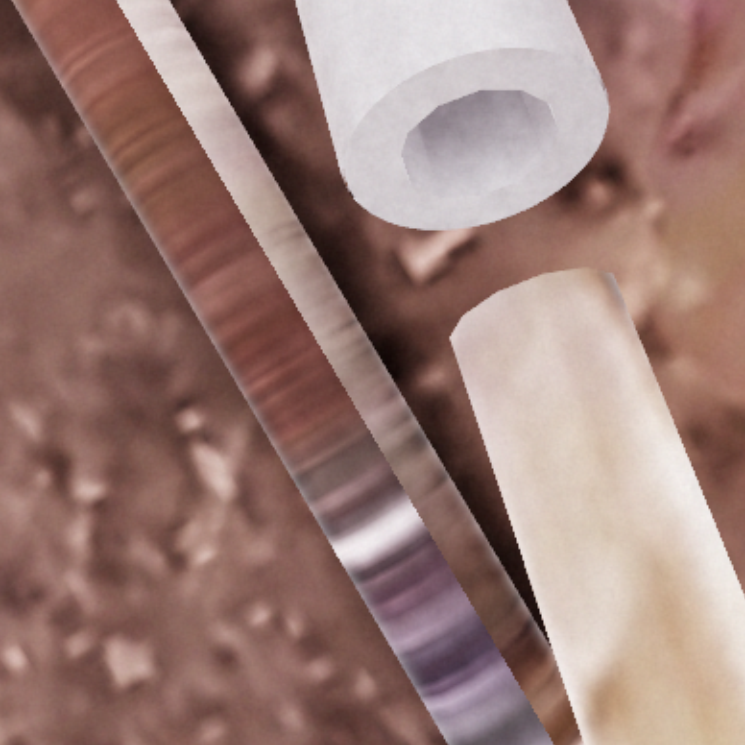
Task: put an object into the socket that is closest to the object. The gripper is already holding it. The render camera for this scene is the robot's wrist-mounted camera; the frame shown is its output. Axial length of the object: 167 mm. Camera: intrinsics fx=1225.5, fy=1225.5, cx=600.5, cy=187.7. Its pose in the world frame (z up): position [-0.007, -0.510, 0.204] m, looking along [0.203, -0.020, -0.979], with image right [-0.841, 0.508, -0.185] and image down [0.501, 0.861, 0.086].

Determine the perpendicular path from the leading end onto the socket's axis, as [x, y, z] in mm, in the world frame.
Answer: [1.2, 2.5, -3.8]
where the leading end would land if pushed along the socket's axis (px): [468, 123]
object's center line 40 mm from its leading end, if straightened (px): [671, 696]

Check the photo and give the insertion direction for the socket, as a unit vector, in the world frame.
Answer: [0.00, -0.83, -0.55]
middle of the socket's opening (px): [480, 145]
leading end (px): [535, 313]

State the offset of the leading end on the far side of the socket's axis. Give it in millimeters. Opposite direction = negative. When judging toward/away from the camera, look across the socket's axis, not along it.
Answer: -4.7

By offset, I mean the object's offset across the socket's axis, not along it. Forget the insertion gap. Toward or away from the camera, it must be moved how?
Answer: Away from the camera

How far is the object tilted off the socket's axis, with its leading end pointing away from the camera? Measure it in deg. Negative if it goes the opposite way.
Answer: -8.2

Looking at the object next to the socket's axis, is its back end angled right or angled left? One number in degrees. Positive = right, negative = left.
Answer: +0.7
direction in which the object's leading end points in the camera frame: [-0.35, -0.83, 0.44]
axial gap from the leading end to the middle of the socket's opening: 26.8 mm
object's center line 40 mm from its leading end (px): [679, 703]
